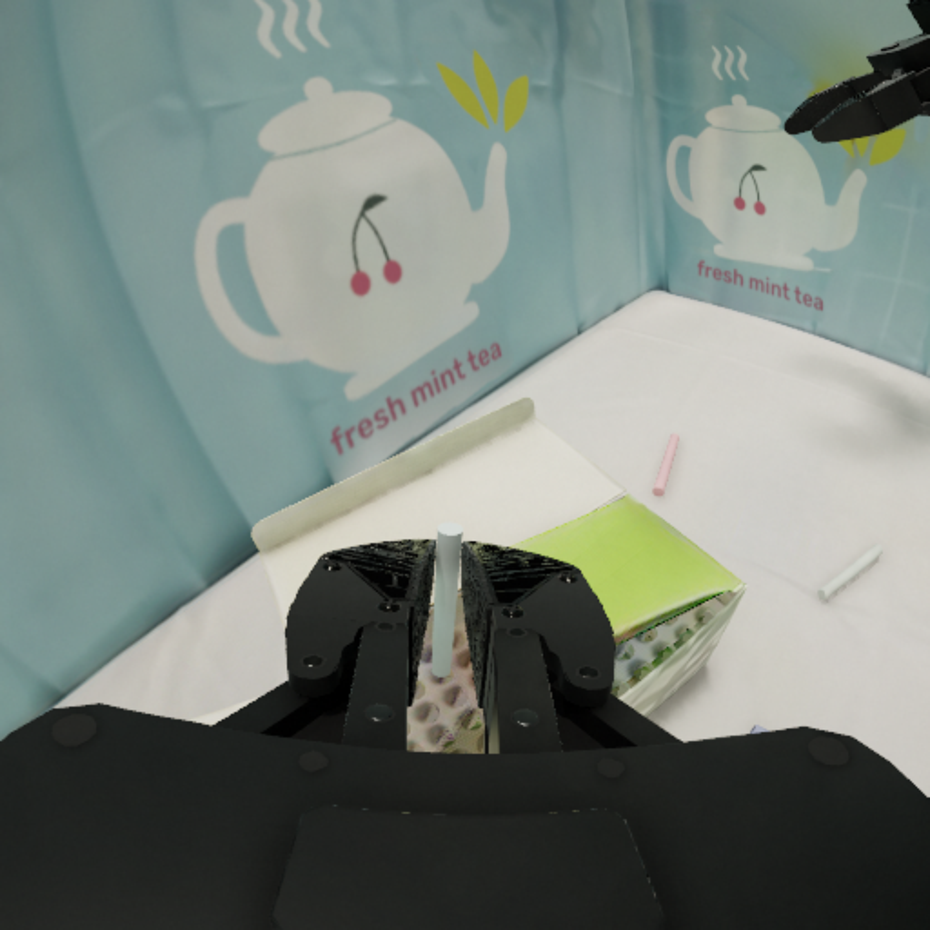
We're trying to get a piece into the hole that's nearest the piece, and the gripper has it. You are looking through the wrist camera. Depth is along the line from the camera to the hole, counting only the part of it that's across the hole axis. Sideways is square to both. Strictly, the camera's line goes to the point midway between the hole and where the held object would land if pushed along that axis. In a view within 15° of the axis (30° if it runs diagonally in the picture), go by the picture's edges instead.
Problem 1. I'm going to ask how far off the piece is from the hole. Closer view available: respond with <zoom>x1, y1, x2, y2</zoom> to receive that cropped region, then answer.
<zoom>340, 600, 530, 790</zoom>
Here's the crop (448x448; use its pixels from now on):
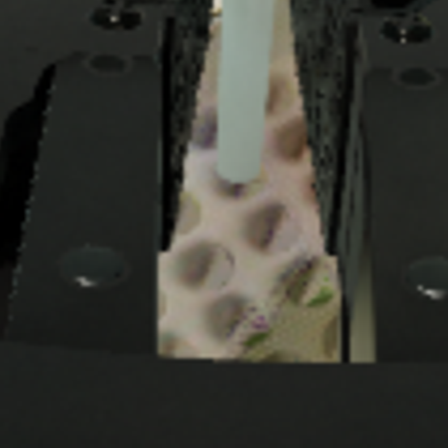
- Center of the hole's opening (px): [243, 177]
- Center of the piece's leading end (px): [238, 168]
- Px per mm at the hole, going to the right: 5.5
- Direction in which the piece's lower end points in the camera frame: [-0.07, 0.92, 0.39]
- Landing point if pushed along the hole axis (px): [242, 178]
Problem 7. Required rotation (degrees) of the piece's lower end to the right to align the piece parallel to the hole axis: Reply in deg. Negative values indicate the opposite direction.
+18
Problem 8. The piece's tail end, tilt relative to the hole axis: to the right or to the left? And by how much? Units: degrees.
Right, 18°
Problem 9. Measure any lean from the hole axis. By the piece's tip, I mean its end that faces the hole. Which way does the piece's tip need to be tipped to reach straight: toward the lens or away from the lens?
Away from the lens, by 10°.
